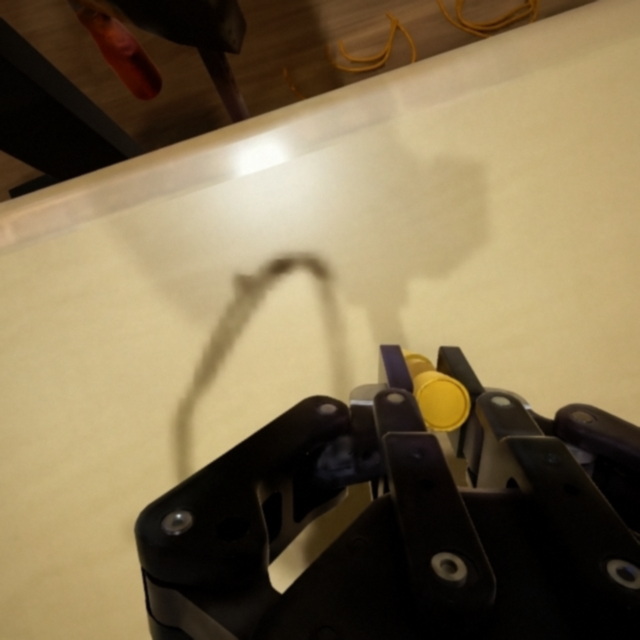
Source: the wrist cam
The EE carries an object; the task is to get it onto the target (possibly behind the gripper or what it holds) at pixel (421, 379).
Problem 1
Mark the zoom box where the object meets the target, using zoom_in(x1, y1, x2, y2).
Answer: zoom_in(390, 350, 490, 450)
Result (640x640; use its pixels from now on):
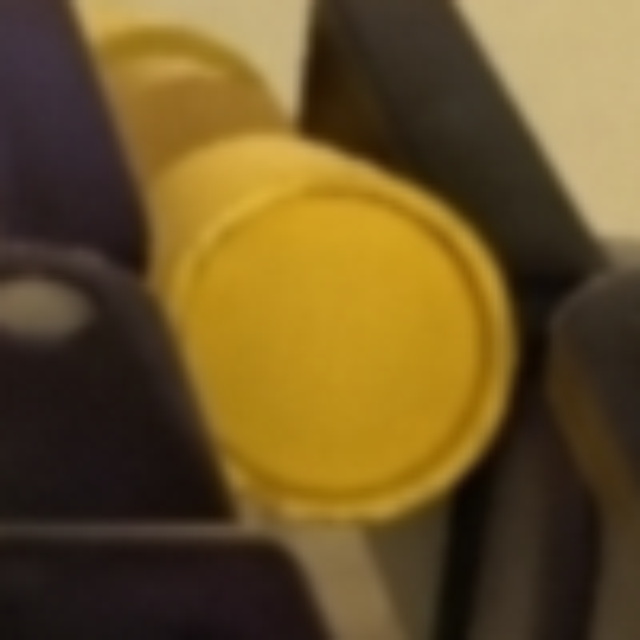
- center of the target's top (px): x=202, y=186
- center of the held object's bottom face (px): x=264, y=294
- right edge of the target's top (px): x=316, y=187
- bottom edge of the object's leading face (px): x=265, y=454
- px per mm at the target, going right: 19.7
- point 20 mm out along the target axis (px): x=286, y=238
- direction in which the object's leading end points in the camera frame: [0.04, 0.02, 1.00]

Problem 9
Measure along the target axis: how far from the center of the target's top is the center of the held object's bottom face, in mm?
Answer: Can't tell exactly from nearly end-on: about 0 to 15 mm. A side view would settle it.
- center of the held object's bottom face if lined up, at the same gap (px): x=238, y=209
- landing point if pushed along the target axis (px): x=226, y=266

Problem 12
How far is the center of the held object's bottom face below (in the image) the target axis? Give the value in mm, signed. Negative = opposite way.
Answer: 4

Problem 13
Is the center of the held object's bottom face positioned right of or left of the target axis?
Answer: right
